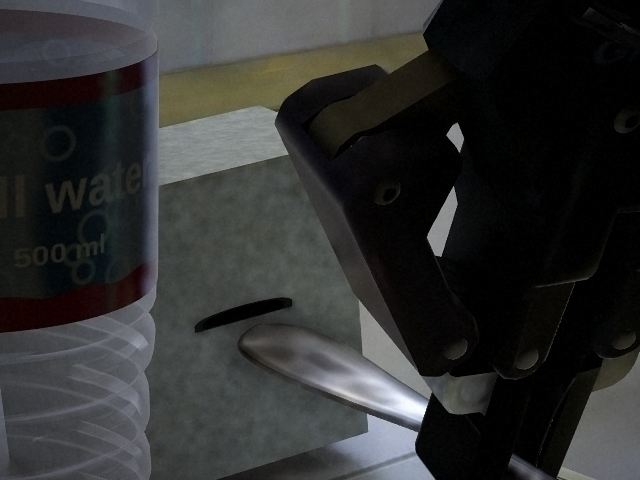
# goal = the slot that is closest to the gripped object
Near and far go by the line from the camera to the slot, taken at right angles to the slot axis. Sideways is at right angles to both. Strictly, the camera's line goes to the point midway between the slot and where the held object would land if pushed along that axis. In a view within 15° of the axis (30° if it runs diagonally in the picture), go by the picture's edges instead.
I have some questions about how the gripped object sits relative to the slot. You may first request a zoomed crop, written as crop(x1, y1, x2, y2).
crop(130, 140, 450, 460)
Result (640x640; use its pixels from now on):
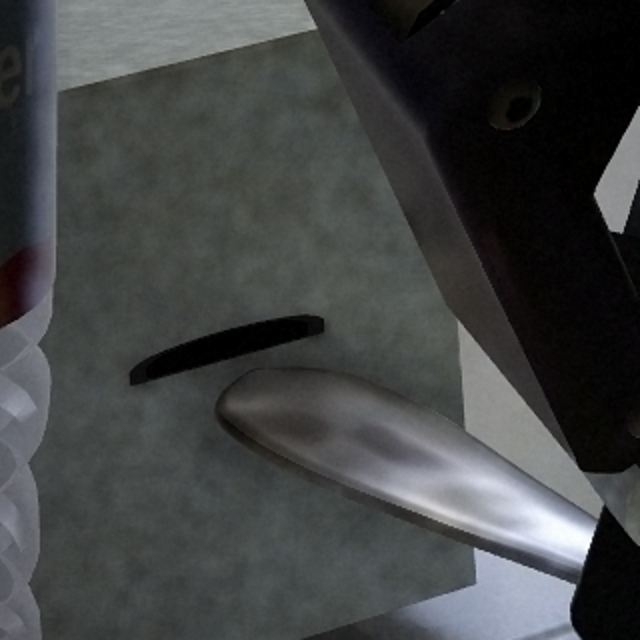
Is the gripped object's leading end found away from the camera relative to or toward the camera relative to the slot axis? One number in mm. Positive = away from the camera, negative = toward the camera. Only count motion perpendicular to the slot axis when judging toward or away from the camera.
4.2
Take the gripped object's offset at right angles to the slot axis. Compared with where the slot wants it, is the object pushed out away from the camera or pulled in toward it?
Pushed out
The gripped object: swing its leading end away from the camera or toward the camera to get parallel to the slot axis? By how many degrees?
away, 0.7 deg
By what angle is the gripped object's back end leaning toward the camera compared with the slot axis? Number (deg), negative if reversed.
-0.7
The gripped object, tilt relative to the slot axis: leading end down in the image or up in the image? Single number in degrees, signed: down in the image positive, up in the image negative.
-0.6
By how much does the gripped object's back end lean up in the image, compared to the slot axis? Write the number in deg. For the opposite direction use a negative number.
-0.6
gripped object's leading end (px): (252, 375)
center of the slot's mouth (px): (227, 344)
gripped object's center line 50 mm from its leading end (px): (479, 506)
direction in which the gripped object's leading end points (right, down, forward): [-0.52, -0.26, 0.82]
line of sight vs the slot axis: 33.8 deg
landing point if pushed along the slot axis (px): (245, 371)
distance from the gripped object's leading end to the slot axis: 4.5 mm
